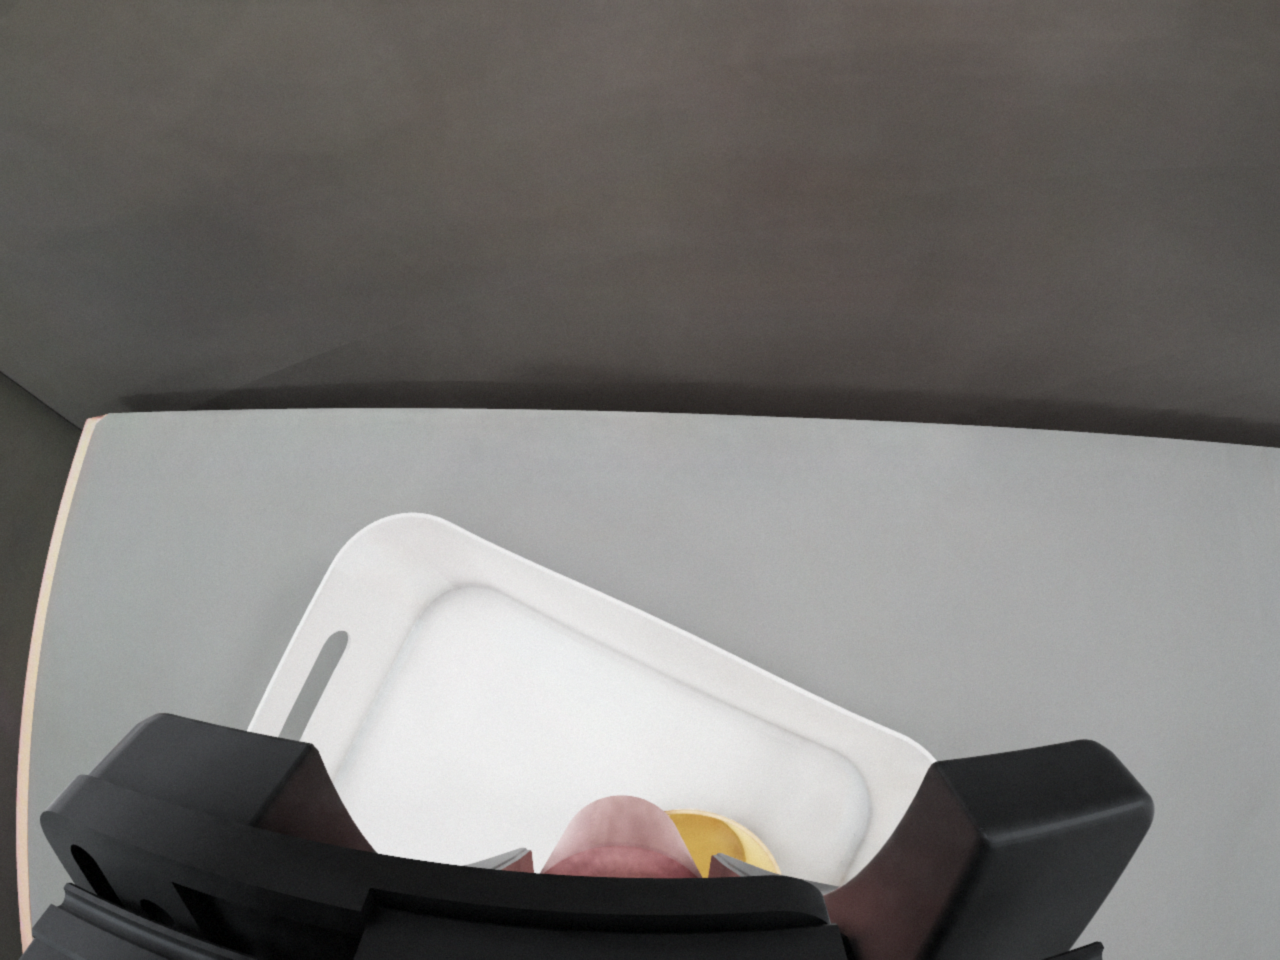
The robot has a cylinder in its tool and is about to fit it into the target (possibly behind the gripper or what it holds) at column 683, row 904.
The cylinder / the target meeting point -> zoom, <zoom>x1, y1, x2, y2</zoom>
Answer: <zoom>360, 380, 940, 960</zoom>
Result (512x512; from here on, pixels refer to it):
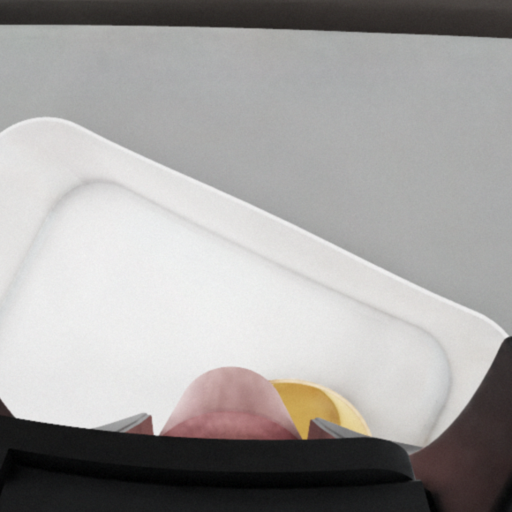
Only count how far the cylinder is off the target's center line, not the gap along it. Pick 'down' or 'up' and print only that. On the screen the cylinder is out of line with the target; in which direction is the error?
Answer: up
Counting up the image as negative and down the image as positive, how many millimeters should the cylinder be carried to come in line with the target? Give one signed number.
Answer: +22.5 mm
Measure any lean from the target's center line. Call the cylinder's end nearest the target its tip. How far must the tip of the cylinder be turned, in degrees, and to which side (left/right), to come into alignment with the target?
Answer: 7 degrees, right
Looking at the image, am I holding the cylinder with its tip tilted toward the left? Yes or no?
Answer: Yes
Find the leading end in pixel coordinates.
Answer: (231, 416)
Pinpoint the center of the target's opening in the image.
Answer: (285, 463)
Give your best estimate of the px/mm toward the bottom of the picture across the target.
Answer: 2.1
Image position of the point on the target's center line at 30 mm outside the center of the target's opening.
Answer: (282, 484)
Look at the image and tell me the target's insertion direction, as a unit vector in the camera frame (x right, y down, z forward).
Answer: [0.10, 0.36, 0.93]
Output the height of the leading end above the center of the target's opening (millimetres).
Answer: 6.6 mm
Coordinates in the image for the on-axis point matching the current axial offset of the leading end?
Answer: (284, 467)
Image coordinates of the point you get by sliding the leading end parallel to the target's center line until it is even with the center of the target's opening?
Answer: (233, 413)
